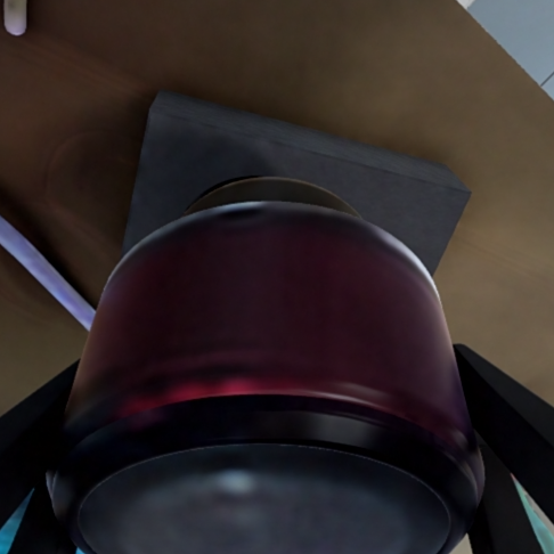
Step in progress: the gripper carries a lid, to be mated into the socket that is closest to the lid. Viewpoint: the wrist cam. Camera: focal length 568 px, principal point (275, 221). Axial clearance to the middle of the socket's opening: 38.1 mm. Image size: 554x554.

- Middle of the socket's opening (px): (255, 249)
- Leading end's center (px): (272, 251)
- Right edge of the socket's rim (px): (335, 243)
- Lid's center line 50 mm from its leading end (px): (267, 446)
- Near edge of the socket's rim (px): (248, 174)
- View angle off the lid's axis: 43°
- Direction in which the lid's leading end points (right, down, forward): [0.01, -0.64, 0.77]
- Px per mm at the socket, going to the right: 3.2
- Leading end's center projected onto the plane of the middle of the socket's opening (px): (266, 190)
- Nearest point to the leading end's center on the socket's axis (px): (259, 320)
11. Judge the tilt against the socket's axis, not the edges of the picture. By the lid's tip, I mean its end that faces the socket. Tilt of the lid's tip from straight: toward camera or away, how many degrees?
Toward, 13°
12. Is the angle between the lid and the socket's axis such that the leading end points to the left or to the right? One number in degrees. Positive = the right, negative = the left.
5
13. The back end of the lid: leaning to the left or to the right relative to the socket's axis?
Left
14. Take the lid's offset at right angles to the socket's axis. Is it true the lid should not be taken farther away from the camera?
No
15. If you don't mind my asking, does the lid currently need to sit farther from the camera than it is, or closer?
farther
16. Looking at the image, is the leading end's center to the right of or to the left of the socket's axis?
Right
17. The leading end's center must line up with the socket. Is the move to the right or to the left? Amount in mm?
Left, 4.7 mm
